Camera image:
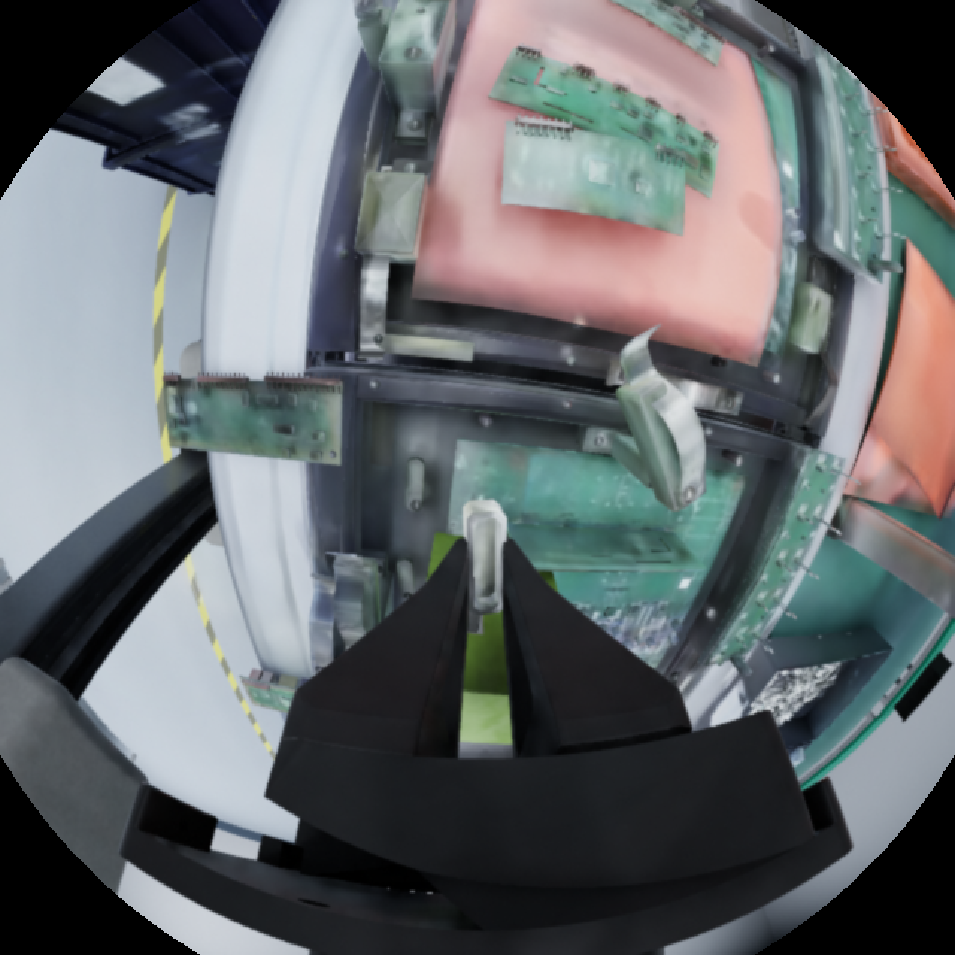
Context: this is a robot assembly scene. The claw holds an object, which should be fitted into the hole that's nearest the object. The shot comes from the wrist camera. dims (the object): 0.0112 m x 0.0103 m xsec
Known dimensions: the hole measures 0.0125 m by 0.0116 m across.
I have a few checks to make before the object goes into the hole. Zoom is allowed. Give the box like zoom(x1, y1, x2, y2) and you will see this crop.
zoom(310, 460, 560, 710)
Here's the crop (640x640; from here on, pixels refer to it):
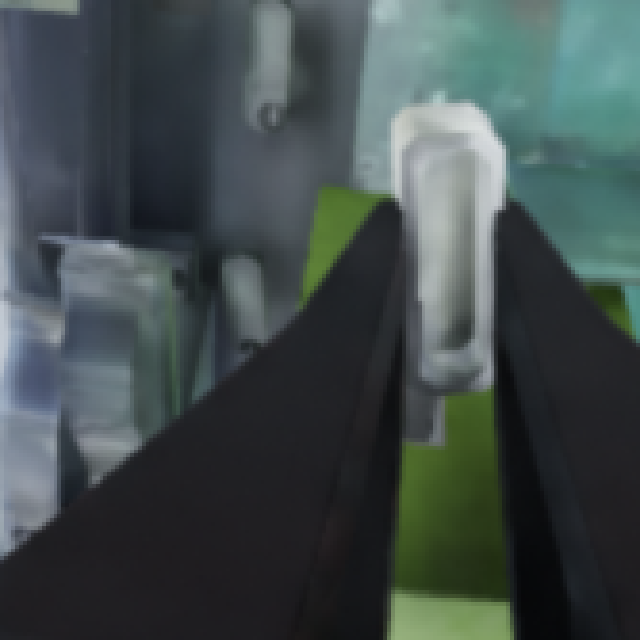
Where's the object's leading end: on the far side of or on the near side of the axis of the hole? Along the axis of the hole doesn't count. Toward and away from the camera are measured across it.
near side
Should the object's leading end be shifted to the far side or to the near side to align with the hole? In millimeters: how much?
far side, 8.7 mm
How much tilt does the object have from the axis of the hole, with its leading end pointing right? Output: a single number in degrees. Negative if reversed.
8
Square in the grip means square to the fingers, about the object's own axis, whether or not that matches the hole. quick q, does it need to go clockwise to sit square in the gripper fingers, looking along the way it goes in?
yes
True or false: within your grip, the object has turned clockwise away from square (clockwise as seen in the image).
False
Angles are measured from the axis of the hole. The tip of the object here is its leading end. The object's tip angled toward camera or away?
toward
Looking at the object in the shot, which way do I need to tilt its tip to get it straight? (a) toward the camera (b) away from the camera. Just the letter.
b
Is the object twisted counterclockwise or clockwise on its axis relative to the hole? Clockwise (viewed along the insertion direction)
counterclockwise
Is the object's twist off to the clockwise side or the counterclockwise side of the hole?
counterclockwise
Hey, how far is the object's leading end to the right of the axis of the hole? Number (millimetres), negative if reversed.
5.6
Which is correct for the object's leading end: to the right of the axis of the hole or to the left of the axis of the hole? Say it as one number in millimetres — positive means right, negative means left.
5.6
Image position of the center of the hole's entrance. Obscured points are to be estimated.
[397, 411]
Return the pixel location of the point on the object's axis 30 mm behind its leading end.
[446, 163]
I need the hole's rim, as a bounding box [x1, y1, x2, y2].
[352, 380, 440, 443]
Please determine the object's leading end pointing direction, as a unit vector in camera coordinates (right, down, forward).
[0.01, 0.95, 0.32]
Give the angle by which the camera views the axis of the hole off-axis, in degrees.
46°
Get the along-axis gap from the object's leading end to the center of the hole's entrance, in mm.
17.3 mm
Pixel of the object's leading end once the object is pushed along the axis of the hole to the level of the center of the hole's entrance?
[428, 459]
